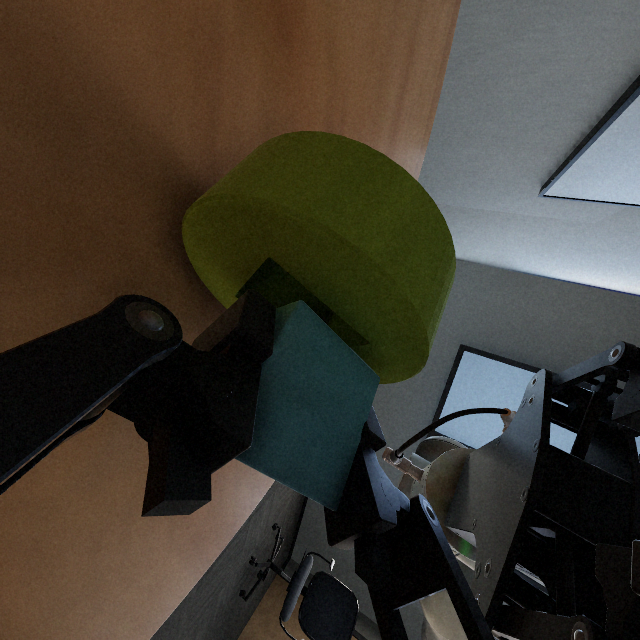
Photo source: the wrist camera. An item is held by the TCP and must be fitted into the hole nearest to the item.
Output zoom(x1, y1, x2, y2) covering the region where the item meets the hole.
zoom(160, 210, 520, 570)
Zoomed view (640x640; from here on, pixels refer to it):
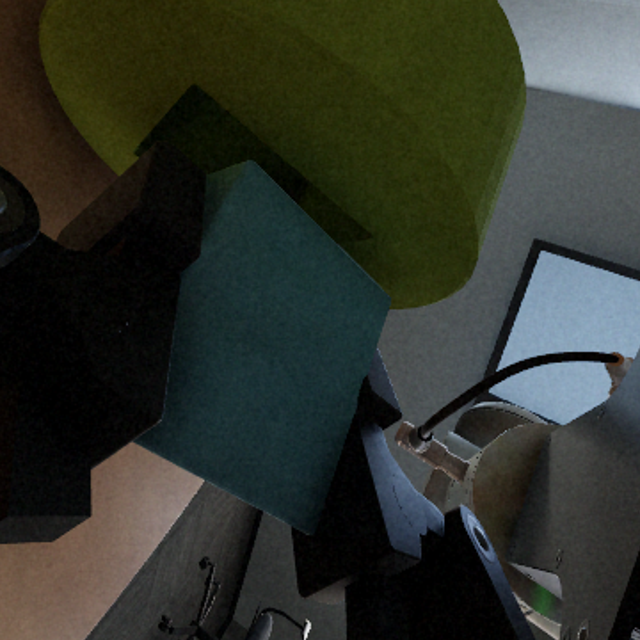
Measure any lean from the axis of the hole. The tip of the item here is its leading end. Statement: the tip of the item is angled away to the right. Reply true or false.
false
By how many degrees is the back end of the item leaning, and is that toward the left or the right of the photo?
2°, toward the right.
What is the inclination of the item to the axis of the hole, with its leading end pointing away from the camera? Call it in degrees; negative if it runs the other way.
5
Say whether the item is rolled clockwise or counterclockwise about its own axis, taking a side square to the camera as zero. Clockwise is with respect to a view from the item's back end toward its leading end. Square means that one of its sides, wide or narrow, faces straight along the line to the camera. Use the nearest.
clockwise
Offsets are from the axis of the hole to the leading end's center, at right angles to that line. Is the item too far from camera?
Yes
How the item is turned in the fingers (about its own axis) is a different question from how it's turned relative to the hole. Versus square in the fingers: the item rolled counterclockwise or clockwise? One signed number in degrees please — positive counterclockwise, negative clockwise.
0
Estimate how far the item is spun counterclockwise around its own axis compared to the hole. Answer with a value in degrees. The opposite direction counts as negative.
-9
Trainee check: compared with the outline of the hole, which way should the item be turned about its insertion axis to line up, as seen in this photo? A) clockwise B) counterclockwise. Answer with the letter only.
B
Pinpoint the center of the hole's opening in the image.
(239, 190)
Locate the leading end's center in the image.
(258, 244)
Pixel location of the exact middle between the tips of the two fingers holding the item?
(235, 293)
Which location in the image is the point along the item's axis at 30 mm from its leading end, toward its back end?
(150, 449)
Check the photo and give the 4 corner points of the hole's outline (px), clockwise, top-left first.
(193, 82), (375, 237), (267, 255), (131, 152)
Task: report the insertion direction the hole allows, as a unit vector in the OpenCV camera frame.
[0.46, -0.77, 0.44]
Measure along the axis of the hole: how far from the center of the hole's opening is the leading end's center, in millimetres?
5.1 mm
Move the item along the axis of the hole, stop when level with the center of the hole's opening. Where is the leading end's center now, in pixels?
(274, 217)
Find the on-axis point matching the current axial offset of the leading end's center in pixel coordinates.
(222, 216)
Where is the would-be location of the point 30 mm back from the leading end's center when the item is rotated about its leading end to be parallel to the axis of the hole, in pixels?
(142, 443)
